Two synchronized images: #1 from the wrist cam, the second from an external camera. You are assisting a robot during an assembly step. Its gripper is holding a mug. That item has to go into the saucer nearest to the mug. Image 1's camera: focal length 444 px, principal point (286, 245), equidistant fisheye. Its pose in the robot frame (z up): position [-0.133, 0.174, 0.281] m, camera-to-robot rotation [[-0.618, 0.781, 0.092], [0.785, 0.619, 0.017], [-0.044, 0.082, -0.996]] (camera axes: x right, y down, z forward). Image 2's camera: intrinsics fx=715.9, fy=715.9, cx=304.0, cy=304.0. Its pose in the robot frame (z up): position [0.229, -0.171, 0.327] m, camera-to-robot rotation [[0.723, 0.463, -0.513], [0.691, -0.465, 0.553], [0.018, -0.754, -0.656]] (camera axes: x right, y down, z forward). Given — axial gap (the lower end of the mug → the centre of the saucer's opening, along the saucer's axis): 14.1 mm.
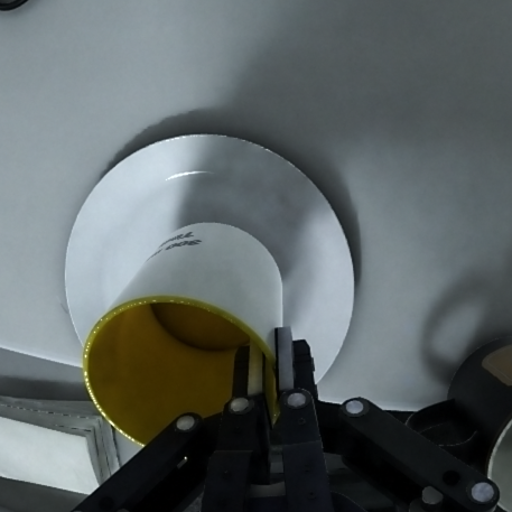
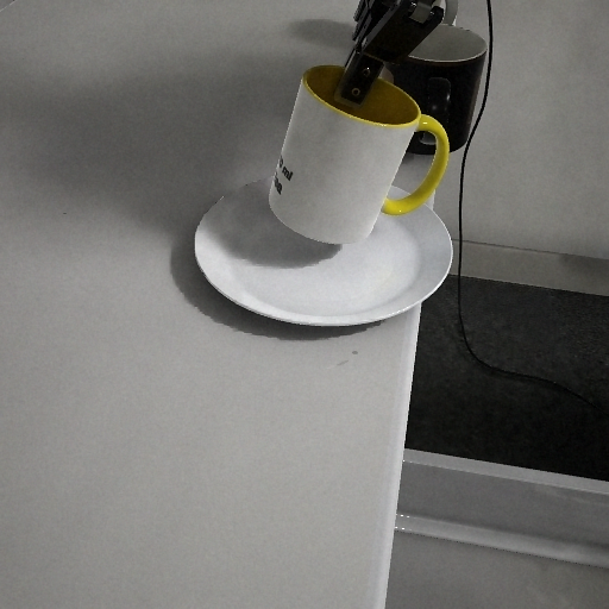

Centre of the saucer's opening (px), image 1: (199, 289)
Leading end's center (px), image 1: (213, 287)
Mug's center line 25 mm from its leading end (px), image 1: (206, 307)
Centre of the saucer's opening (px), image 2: (324, 237)
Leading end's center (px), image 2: (320, 212)
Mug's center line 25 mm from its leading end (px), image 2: (330, 183)
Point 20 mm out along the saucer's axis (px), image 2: (325, 214)
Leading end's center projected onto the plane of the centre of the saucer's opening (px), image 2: (319, 228)
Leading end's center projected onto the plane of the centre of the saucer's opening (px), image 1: (217, 283)

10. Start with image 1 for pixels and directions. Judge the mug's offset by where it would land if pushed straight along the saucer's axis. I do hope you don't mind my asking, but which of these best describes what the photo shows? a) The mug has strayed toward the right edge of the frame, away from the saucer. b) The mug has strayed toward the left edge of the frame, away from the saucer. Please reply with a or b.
a

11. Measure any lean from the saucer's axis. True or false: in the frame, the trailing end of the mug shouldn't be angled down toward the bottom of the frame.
True

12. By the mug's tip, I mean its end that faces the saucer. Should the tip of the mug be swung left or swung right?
It should be swung right.

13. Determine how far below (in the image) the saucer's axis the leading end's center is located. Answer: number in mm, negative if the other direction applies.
-4.0

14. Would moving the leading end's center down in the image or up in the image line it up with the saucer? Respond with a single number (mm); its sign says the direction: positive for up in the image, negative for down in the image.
-4.0
